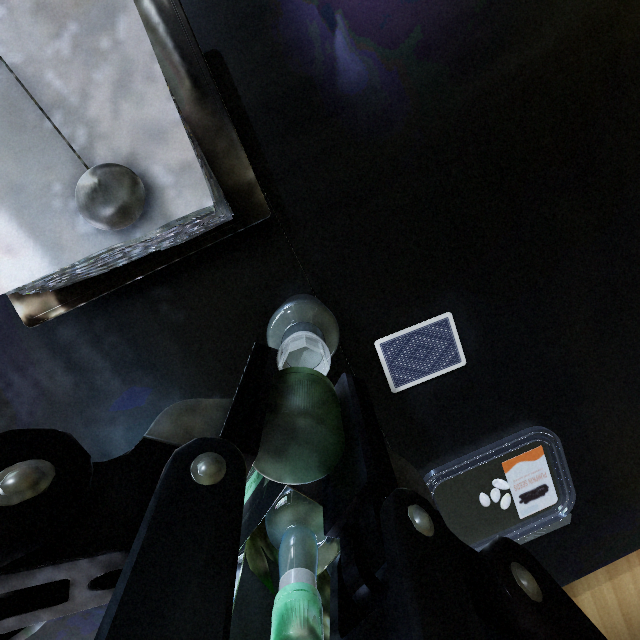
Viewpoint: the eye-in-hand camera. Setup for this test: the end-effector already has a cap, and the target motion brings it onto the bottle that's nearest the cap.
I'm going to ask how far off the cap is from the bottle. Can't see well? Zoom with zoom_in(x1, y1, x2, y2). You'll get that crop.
zoom_in(210, 310, 400, 500)
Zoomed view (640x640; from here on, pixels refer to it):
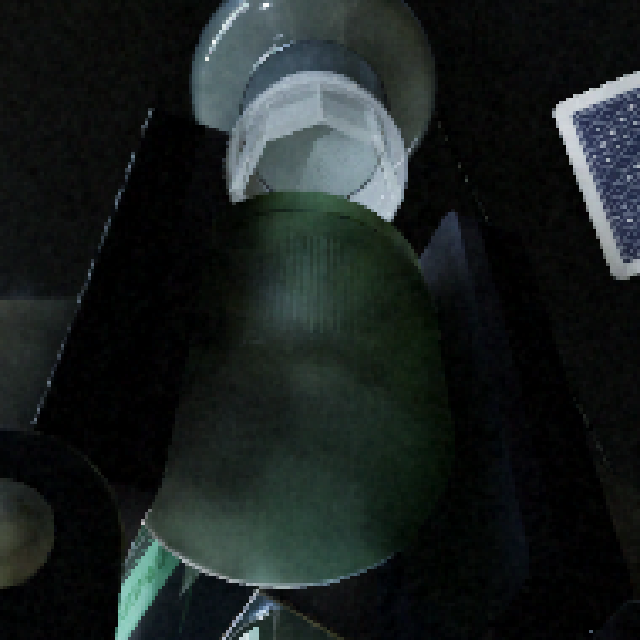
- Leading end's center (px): (296, 302)
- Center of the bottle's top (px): (317, 195)
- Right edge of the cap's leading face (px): (426, 301)
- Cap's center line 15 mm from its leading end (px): (291, 423)
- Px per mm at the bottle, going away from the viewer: 8.0
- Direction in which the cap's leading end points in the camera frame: [-0.05, -0.36, 0.93]
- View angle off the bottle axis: 18 deg
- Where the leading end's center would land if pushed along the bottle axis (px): (299, 221)
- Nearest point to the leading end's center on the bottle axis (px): (318, 268)
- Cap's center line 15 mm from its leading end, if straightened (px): (293, 387)
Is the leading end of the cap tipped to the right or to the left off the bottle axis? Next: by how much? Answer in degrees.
1 deg right
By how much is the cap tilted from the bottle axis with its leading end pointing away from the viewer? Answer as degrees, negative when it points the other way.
-13
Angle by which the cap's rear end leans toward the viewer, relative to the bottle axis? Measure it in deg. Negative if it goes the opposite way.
-13
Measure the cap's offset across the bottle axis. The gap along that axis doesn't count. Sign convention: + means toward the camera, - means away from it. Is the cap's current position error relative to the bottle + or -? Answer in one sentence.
The error is -.
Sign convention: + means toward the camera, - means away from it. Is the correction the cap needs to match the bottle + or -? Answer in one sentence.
The correction is +.
